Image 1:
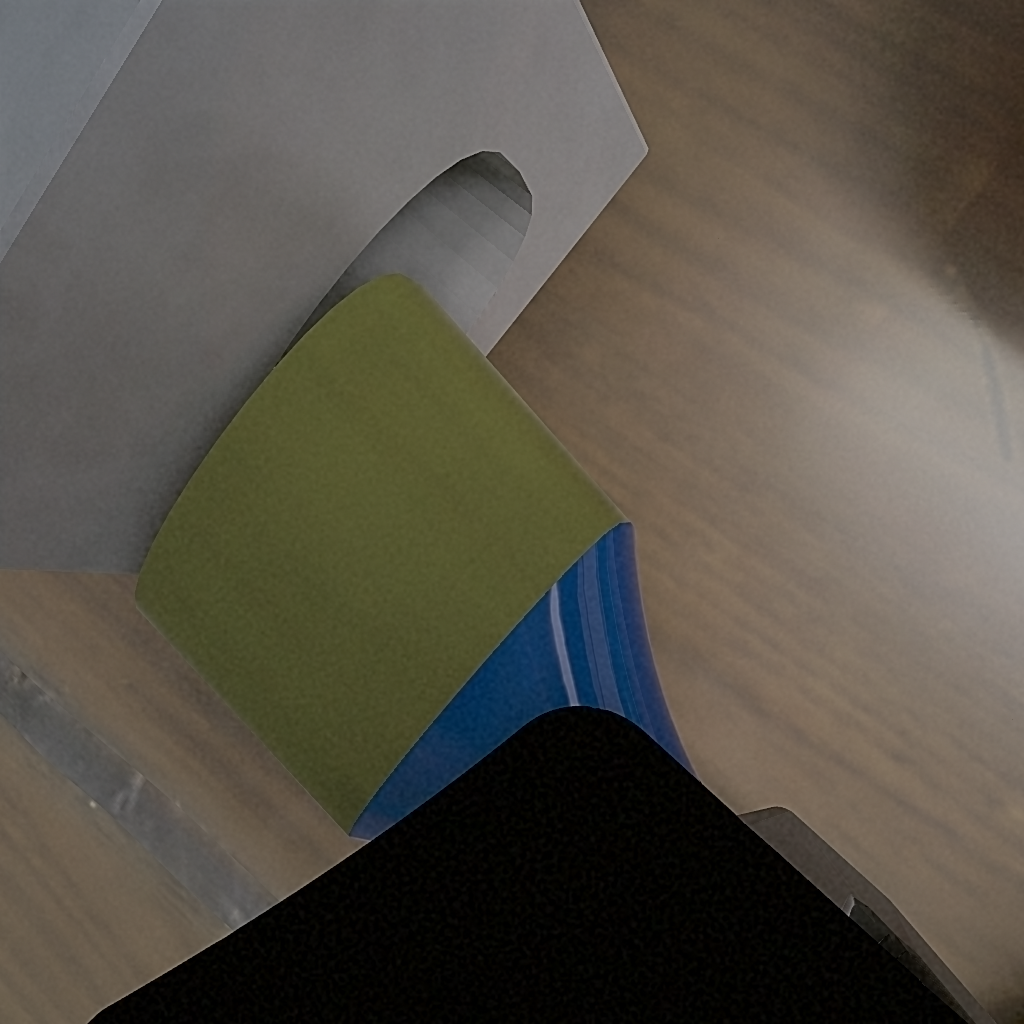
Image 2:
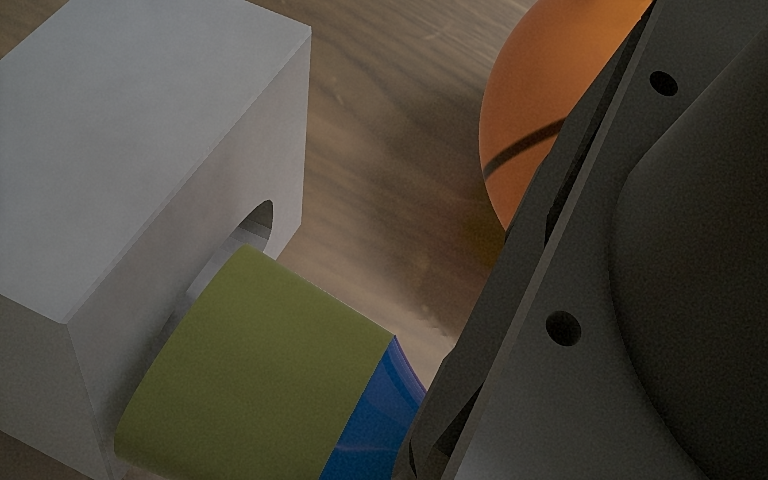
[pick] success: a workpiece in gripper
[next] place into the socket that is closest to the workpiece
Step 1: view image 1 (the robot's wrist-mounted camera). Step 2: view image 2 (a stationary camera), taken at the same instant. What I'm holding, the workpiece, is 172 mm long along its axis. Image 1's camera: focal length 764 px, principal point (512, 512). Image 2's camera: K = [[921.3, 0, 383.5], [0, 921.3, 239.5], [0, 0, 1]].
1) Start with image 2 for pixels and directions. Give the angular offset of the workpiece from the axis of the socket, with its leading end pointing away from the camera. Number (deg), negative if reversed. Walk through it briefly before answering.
If it were straight, the workpiece would be seen about 71° from end-on
It's seen about 75° from end-on
Its tail end leans 75 - 71 = 4° further from the camera, so its leading end points nearer to the camera
So: -4
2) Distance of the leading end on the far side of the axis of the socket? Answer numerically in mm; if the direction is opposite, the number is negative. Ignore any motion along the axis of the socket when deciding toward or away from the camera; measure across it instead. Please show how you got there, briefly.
Image 2: leading end at (187, 345), socket at (213, 293)
Image 1: leading end at (292, 459), socket at (384, 343)
Let g be the gap along the axis, d the offset away from image 2's camera, and s the offset downward in image 2
s ≈ 12.5 mm
In image 2 it looks -0.2 mm out along the axis: 0.95 g + 0.32 d - 0.01 s = -0.2
In image 1 it looks 18.5 mm across the axis (down is positive): -0.61 d + 0.8 s = 18.5
Solving: g = 4.6 mm, d = -13.9 mm
So: -13.9
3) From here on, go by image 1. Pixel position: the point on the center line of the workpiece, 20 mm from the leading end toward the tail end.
(394, 564)
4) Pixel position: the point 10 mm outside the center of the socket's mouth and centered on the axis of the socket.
(431, 388)
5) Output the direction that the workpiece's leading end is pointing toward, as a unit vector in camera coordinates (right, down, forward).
[-0.69, -0.64, 0.33]
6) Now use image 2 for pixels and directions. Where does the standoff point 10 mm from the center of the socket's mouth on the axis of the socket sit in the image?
(252, 311)
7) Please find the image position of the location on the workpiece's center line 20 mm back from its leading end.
(272, 386)
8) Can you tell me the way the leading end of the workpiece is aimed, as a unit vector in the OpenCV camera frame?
[-0.90, -0.41, 0.12]
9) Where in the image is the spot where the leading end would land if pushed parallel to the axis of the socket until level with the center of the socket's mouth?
(168, 335)
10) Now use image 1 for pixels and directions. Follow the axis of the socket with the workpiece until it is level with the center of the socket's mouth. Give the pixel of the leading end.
(272, 435)
